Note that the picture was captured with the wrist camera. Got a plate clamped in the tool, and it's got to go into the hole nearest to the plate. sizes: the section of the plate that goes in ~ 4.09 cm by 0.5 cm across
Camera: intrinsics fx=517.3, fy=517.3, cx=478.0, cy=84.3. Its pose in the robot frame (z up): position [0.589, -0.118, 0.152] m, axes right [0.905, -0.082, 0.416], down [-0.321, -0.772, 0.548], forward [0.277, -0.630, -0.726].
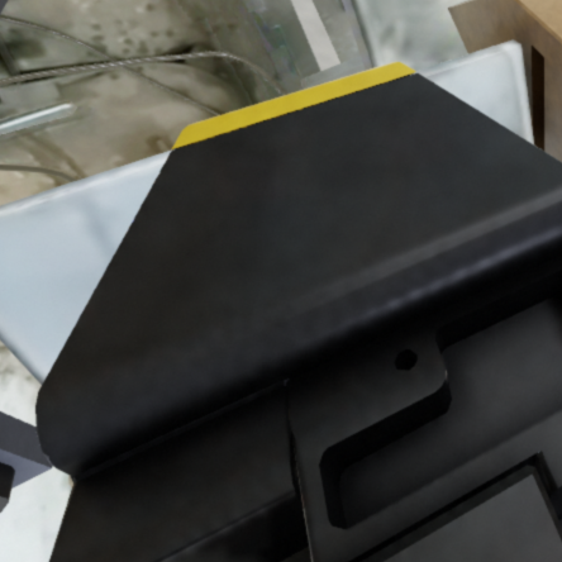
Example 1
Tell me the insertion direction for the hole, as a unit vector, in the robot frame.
[1.00, 0.00, 0.00]
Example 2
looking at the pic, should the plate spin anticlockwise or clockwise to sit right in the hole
clockwise
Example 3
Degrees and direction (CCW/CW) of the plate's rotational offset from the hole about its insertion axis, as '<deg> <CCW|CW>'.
13.6 CCW
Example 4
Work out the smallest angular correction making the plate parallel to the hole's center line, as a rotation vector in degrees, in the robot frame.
[0, 0, 0]
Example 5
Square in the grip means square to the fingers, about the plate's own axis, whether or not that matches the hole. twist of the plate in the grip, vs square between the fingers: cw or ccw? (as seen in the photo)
ccw
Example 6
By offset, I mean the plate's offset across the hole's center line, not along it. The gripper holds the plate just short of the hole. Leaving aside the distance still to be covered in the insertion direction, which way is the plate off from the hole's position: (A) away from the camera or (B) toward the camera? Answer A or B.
A
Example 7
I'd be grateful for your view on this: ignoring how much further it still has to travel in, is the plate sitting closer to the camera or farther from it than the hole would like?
farther
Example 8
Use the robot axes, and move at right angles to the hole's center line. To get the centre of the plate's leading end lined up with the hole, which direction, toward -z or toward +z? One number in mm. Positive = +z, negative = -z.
+3.3
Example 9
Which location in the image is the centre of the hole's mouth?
(538, 116)
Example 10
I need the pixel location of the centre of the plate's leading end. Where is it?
(528, 111)
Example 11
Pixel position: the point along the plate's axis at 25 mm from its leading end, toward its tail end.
(441, 143)
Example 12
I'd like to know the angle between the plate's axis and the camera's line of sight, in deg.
69.7
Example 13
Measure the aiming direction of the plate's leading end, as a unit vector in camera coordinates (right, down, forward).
[0.91, -0.32, 0.28]
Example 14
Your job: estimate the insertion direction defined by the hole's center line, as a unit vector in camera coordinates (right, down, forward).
[0.91, -0.32, 0.28]
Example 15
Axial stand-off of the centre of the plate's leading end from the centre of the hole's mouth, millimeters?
1.3 mm
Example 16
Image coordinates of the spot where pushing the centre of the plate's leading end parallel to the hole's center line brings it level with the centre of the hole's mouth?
(532, 109)
